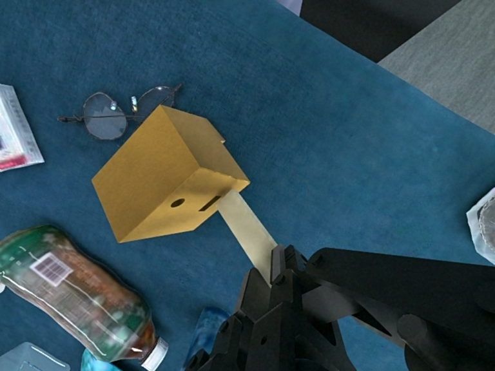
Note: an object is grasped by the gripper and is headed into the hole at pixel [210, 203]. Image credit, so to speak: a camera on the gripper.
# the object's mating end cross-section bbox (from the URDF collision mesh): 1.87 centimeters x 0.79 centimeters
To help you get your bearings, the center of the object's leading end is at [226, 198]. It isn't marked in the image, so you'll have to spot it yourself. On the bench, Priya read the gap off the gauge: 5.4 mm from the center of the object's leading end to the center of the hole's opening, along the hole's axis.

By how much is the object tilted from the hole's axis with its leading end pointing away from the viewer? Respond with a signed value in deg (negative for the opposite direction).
10

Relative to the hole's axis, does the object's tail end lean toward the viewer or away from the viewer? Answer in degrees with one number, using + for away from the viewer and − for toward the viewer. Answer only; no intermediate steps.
-10

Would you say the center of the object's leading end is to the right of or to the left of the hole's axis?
Right

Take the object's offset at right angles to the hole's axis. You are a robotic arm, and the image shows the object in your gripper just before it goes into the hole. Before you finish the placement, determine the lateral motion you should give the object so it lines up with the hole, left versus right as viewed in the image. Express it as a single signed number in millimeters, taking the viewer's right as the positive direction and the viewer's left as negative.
-13.0 mm

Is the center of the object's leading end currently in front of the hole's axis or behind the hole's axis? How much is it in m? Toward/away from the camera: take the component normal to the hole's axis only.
Hard to tell from this view: somewhere between 0.0110 m in front and 0.0000 m. I'd look again from closer, or from another side.

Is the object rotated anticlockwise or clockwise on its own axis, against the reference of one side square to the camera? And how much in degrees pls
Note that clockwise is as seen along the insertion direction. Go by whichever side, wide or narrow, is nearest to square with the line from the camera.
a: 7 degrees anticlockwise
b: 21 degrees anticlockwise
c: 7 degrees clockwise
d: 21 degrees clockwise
b
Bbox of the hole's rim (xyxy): [197, 195, 222, 211]
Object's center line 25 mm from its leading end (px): [243, 223]
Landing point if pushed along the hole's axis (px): [222, 192]
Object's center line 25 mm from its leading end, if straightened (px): [244, 225]
